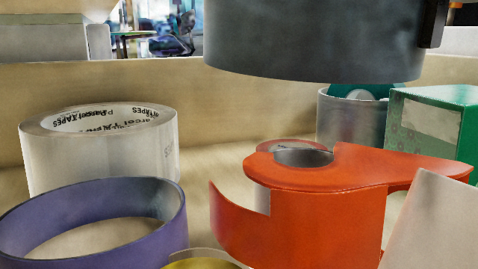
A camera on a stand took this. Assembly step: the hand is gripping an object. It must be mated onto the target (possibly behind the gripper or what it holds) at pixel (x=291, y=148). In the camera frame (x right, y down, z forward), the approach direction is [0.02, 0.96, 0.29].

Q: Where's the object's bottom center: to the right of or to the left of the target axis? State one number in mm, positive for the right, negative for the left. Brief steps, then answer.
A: Bottom at (307, 65), target at (291, 148)
Gap along the axis ≈ 61.9 mm
Pushed straight on, it lands at (304, 152)
Its miss has a component of 12.6 px to the right
Scale that way ≈ 1.38 px/mm
Offset = 12.6 / 1.38 = 9.1 mm
Answer: 9.1
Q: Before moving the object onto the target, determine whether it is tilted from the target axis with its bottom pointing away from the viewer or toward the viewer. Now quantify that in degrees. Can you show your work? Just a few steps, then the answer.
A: If it were straight, the object would be seen about 84° from end-on
It's seen about 83° from end-on
Its rear end leans 84 - 83 = 1° toward the viewer, so its bottom points away from the viewer
Answer: away, 1°
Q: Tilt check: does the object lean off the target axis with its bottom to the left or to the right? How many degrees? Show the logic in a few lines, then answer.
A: Bottom at (307, 65)
30 mm back along its center line: (311, 18)
If it were straight, that would be at (308, 18)
The difference has a component of 3.3 px to the right
At about 1.57 px/mm, that's 3.3 / 1.57 = 2.1 mm
Its rear end leans asin(2.1 / 30) = 4° that way, so its bottom points to the left
Answer: left, 4°
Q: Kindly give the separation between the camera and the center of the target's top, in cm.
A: 27.8 cm
